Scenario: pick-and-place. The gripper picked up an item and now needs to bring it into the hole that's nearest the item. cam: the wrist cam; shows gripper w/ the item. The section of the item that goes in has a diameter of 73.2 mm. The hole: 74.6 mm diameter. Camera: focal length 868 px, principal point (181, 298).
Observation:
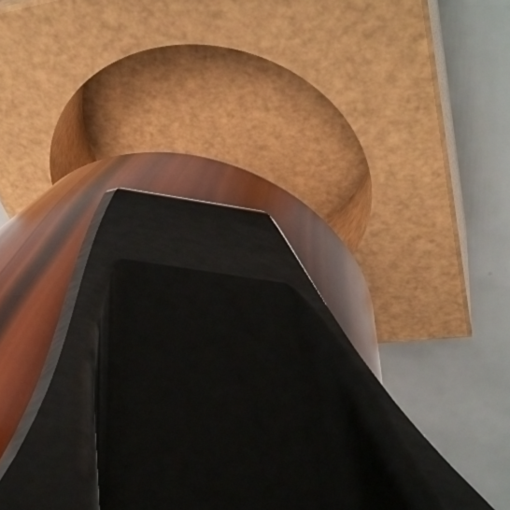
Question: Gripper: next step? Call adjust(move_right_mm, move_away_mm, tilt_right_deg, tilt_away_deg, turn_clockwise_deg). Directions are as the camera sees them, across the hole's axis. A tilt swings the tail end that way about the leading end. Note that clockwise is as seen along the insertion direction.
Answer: adjust(-3.1, 15.6, 5, 1, 0)
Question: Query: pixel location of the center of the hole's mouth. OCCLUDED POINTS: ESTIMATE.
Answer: (206, 194)
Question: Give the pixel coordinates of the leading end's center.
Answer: (191, 304)
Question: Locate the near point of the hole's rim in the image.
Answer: (245, 51)
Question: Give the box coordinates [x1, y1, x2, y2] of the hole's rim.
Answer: [50, 44, 371, 310]
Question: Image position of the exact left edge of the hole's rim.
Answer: (50, 150)
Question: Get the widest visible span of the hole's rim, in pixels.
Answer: 327 px
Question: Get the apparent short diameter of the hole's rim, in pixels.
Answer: 260 px
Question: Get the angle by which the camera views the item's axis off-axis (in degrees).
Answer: 45°
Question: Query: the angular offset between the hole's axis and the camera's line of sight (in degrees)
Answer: 38°
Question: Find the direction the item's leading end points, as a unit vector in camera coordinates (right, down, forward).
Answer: [0.27, -0.65, 0.71]
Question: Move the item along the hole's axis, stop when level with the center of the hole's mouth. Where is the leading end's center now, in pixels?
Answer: (234, 143)
